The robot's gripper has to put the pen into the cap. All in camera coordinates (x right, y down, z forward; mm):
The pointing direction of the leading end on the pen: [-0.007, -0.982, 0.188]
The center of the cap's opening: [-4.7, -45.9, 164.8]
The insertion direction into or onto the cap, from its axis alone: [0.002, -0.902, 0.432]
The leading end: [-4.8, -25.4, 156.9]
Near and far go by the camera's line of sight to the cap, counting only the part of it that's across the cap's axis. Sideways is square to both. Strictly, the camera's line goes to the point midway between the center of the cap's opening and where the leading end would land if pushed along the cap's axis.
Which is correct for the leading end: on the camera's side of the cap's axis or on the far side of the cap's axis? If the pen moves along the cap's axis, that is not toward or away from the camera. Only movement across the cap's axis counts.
Far side

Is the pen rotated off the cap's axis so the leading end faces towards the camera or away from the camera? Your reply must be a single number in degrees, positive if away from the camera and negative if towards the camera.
-15

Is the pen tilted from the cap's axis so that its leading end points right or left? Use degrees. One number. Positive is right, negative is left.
-1
